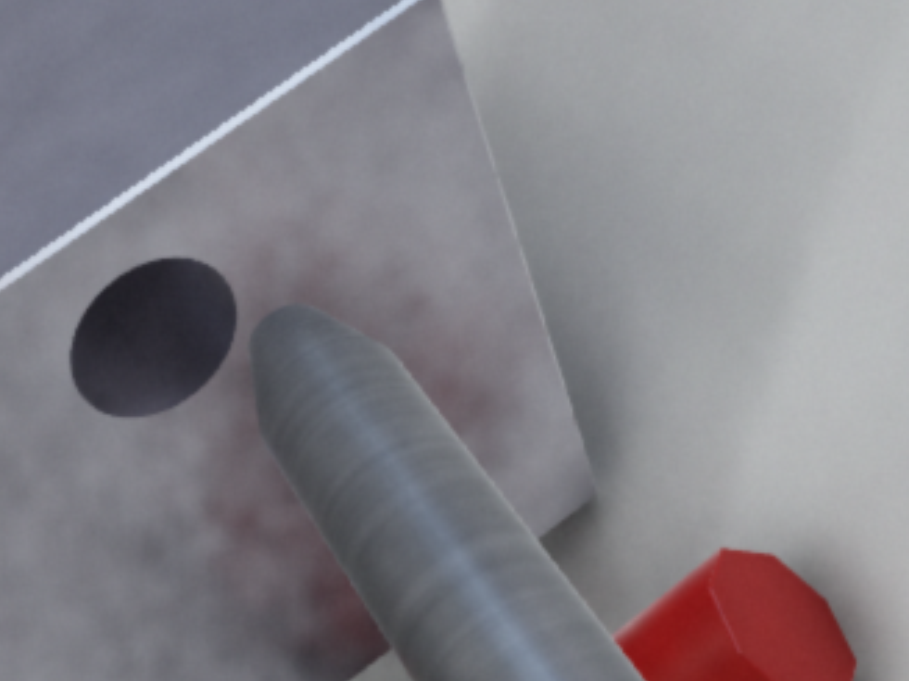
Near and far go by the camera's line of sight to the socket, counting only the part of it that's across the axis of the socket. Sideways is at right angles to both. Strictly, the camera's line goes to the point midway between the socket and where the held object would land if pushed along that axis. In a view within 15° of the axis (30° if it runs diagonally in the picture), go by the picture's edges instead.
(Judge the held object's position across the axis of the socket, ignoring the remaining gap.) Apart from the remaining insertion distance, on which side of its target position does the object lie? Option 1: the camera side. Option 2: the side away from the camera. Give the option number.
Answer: 1
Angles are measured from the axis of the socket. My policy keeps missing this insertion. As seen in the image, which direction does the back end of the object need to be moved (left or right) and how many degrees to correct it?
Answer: Right, 7 degrees
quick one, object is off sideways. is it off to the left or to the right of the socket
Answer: to the right
